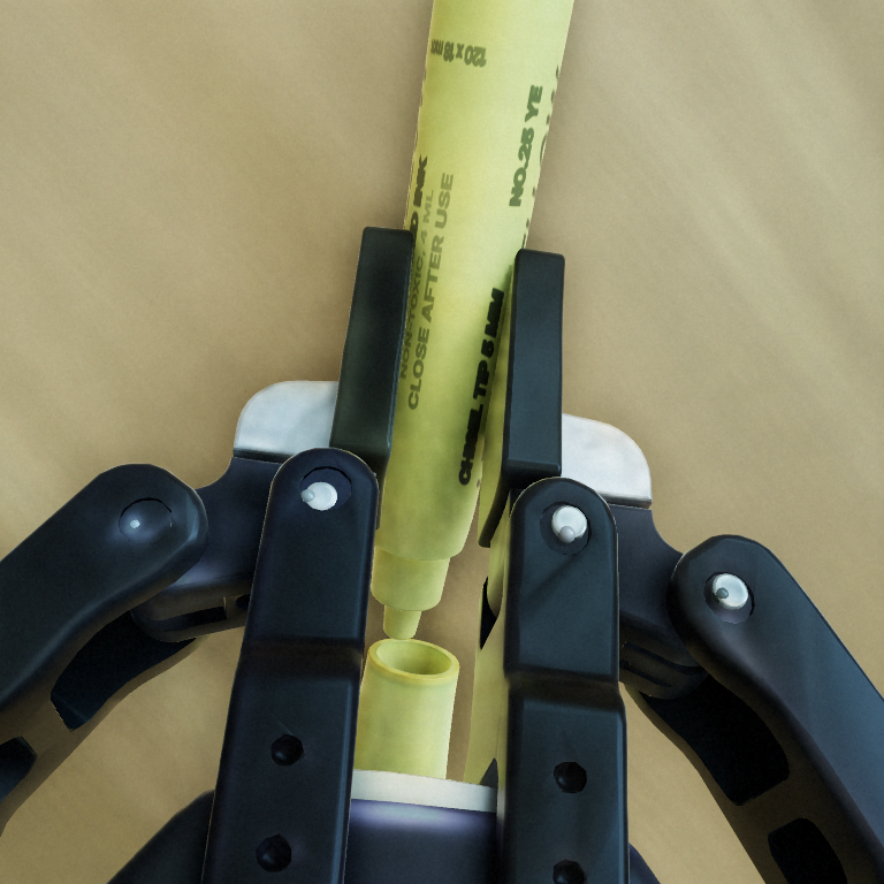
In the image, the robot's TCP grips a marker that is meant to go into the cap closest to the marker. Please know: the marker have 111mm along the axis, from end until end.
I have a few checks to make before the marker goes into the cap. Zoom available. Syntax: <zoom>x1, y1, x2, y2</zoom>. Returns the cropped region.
<zoom>250, 460, 540, 750</zoom>
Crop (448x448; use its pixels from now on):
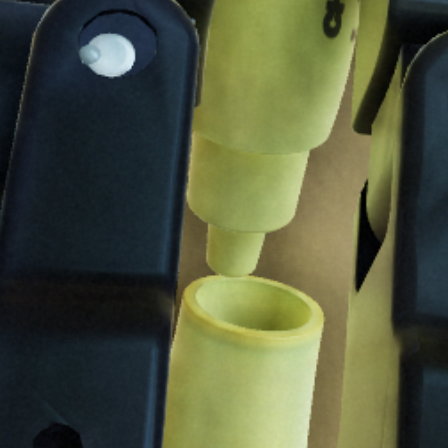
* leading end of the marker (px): (228, 280)
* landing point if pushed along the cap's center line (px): (223, 304)
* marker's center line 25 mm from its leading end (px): (263, 66)
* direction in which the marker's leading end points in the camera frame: [-0.16, 0.92, 0.35]
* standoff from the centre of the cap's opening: 0.0028 m
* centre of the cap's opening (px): (254, 304)

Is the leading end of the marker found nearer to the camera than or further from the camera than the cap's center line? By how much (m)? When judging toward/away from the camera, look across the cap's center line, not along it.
nearer, 0.0014 m

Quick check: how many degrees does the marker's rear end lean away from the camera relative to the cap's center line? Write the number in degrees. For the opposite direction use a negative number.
-9

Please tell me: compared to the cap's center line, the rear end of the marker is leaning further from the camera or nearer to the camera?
nearer
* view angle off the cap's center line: 66 degrees
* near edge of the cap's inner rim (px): (250, 329)
